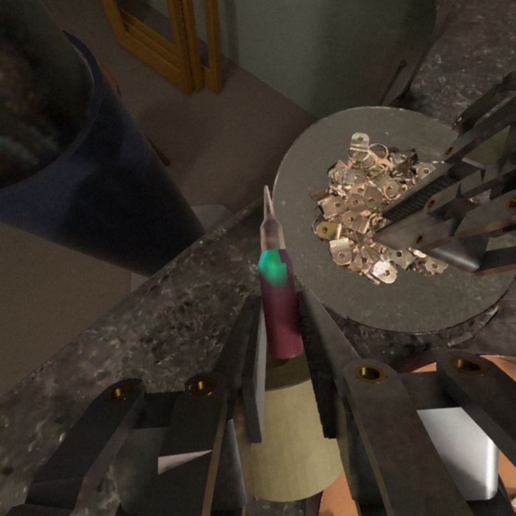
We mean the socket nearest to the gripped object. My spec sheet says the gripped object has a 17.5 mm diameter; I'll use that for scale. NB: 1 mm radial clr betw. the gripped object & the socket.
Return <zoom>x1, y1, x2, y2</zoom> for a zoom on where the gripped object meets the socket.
<zoom>140, 140, 410, 410</zoom>
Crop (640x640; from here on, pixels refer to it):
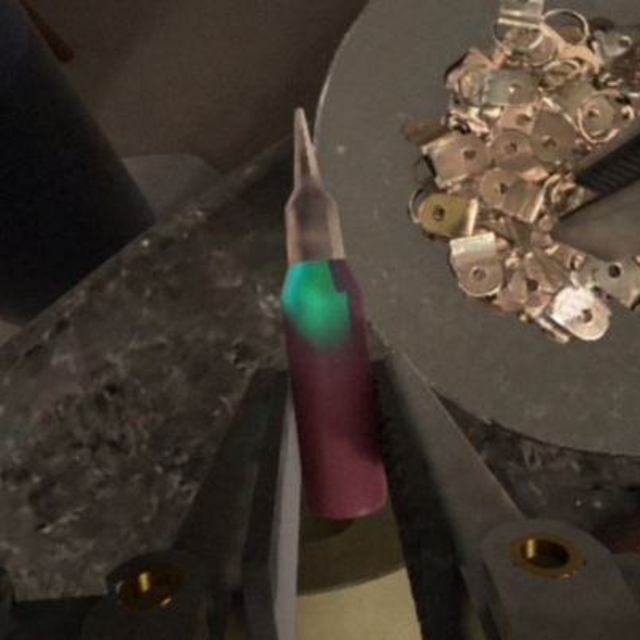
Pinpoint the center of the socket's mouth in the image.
(314, 524)
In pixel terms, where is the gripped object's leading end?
(345, 504)
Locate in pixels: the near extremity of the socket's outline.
(316, 540)
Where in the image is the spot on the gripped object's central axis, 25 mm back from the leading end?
(331, 384)
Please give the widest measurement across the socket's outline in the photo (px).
80
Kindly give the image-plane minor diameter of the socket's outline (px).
30
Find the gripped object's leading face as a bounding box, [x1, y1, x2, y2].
[305, 490, 387, 519]
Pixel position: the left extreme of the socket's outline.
(275, 531)
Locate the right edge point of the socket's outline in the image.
(353, 518)
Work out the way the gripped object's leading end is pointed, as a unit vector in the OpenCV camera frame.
[0.12, 0.99, -0.04]
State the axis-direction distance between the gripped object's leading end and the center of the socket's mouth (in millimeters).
12
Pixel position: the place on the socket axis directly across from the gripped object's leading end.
(306, 477)
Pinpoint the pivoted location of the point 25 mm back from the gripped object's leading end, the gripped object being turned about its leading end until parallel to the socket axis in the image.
(325, 385)
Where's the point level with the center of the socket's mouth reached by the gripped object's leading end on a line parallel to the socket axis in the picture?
(355, 560)
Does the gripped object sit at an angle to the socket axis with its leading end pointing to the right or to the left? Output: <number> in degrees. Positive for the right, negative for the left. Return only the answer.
-3
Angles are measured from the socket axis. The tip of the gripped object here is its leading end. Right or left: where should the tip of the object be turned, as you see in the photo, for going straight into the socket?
right
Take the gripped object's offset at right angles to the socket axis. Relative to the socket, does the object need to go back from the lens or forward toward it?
Back from the lens, 23 mm.
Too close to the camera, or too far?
Too close.
